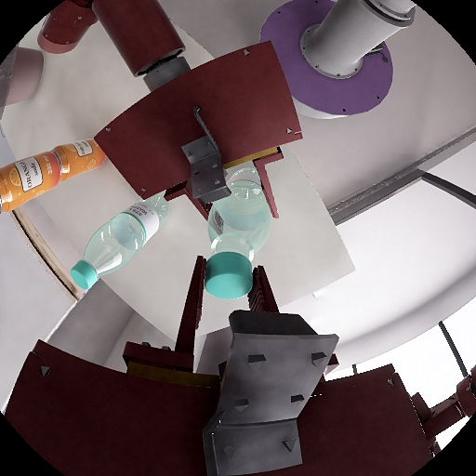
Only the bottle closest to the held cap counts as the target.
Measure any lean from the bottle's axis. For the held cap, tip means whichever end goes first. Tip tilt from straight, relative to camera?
10° toward the camera.
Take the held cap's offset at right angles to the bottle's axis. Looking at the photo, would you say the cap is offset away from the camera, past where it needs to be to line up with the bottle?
Yes
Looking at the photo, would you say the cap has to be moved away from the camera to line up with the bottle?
No
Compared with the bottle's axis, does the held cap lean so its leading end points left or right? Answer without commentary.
Left
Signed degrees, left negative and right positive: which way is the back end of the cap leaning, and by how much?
+11°
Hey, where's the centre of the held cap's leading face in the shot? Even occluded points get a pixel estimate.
(228, 267)
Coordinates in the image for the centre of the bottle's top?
(232, 252)
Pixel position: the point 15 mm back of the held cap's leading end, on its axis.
(228, 285)
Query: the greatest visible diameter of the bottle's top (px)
44 px
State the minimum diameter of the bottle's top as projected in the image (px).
36 px
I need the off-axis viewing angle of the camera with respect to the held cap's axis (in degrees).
50 deg
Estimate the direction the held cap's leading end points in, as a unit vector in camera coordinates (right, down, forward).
[-0.03, -0.66, 0.75]
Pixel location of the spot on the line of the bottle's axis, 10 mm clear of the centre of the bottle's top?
(230, 260)
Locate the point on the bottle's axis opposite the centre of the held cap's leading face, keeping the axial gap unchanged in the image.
(228, 265)
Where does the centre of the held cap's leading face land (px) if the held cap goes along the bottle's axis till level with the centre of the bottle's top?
(231, 255)
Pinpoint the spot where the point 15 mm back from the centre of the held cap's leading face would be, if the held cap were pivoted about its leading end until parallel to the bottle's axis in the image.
(224, 281)
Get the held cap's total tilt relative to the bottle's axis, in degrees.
14 deg
